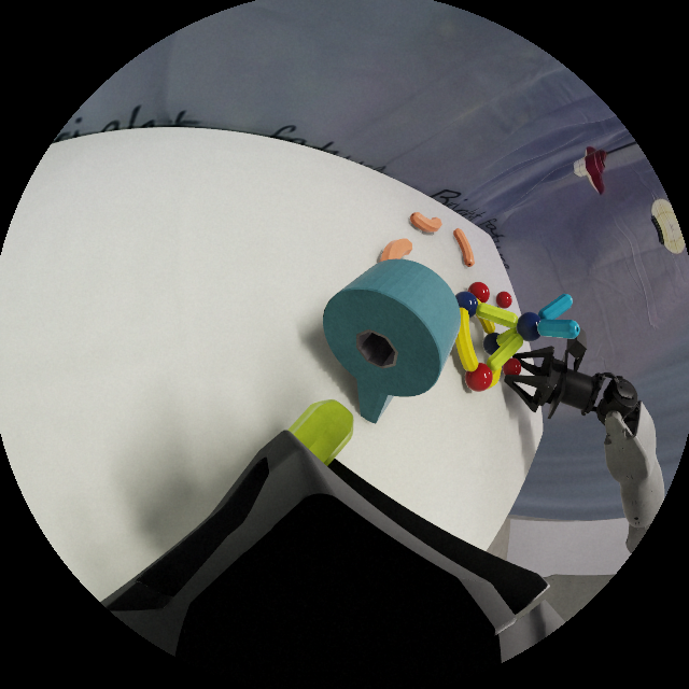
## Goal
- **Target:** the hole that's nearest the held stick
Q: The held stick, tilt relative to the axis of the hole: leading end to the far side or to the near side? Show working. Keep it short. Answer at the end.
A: If it were straight, the held stick would be seen about 66° from end-on
It's seen about 81° from end-on
Its back end leans 81 - 66 = 15° to the far side, so its leading end points to the near side
Answer: Near side
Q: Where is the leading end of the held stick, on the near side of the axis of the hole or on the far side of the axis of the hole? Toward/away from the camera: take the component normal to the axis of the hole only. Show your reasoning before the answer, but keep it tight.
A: Leading end at (342, 408), hole at (376, 349)
Gap along the axis ≈ 37.9 mm
Pushed straight in, it lands at (389, 347)
Its miss has a component of 10.7 px to the near side
Scale that way ≈ 1.38 px/mm
Offset = 10.7 / 1.38 = 7.8 mm
Answer: Near side
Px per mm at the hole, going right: 2.1
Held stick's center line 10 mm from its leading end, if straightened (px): (326, 427)
